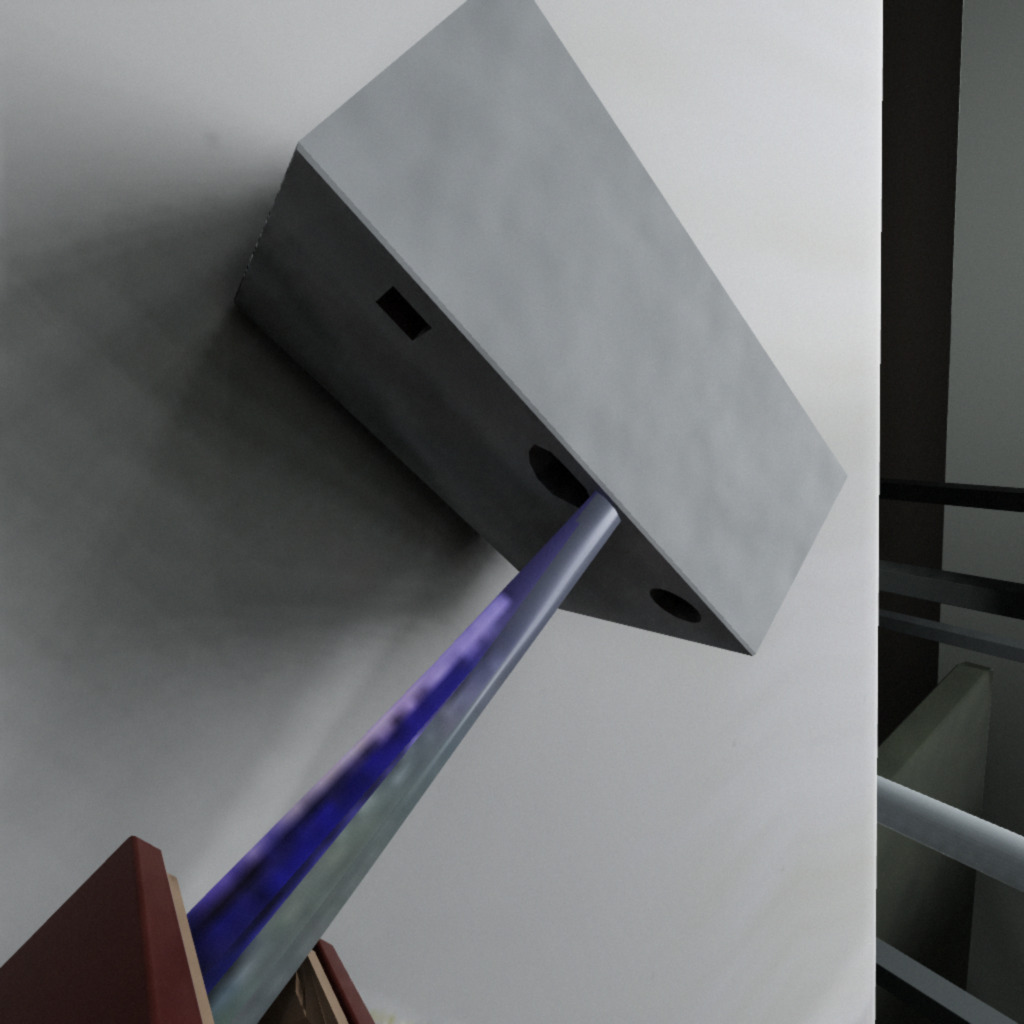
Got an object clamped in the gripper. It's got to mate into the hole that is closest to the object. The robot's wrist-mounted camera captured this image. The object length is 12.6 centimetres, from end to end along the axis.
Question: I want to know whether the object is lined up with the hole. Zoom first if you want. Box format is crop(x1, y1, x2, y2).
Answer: crop(410, 370, 770, 730)
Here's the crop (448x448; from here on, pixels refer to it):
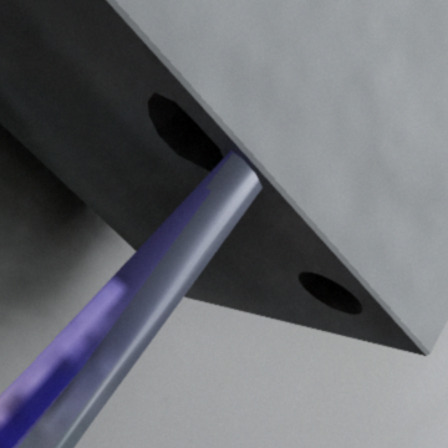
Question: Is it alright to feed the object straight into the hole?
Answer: No. Swing the object's back end 6 degrees right, pivoting on its leading end. Move the object 7.5 mm left and 4.5 mm away from the camera. Then guide it straight in.
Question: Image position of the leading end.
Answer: [245, 171]
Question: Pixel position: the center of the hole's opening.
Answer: [183, 136]
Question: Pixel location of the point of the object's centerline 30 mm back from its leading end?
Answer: [46, 404]
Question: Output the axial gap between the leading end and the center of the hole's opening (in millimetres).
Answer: 1.2 mm
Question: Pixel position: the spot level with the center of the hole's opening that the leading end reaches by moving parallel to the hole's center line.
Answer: [252, 162]
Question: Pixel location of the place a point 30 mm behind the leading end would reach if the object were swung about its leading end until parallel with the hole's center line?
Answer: [73, 426]
